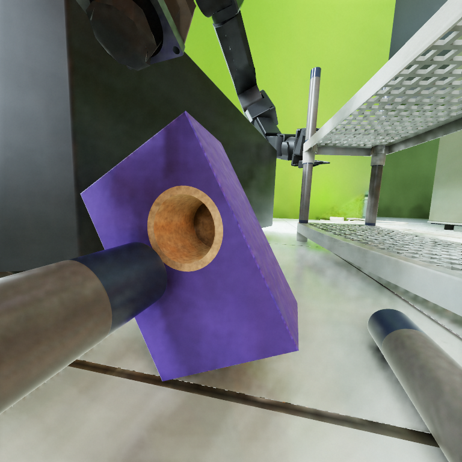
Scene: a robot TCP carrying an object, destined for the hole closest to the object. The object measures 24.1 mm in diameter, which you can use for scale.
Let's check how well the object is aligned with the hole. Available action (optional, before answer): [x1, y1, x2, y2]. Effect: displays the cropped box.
[0, 130, 250, 380]
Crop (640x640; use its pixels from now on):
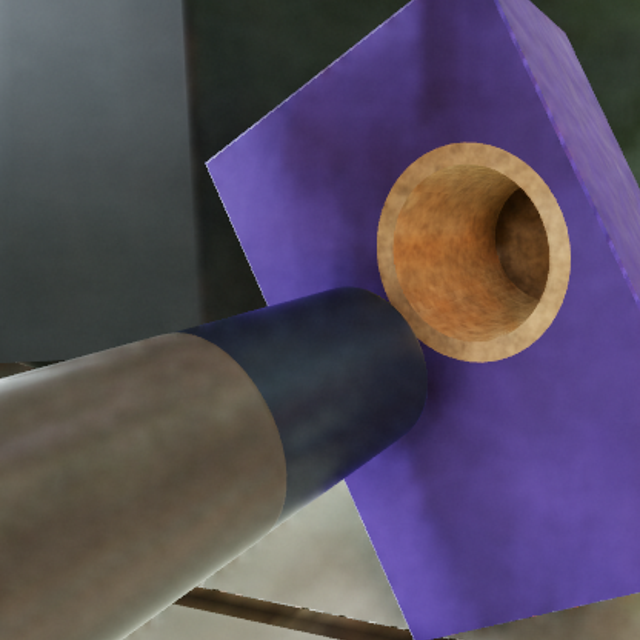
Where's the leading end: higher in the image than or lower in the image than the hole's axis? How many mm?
lower, 11.6 mm
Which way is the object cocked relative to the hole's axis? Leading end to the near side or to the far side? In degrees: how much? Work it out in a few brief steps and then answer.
Leading end at [362, 365]
30 mm back along its center line: [112, 484]
If it were straight, that would be at [117, 465]
The difference has a component of 12.9 px to the far side
At about 6.69 px/mm, that's 12.9 / 6.69 = 1.9 mm
Its back end leans asin(1.9 / 30) = 4° that way, so its leading end points to the near side
Answer: near side, 4°
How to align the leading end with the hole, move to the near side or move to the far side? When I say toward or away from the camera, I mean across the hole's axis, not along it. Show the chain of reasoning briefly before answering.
Leading end at [362, 365], hole at [467, 254]
Gap along the axis ≈ 12.3 mm
Pushed straight in, it lands at [415, 343]
Its miss has a component of 75.1 px to the far side
Scale that way ≈ 5.1 px/mm
Offset = 75.1 / 5.1 = 14.7 mm
Answer: near side
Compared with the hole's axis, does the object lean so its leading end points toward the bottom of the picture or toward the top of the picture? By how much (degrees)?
up, 3°
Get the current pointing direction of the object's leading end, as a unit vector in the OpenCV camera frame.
[0.35, -0.17, 0.92]
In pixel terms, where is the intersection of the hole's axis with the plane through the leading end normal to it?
[418, 263]
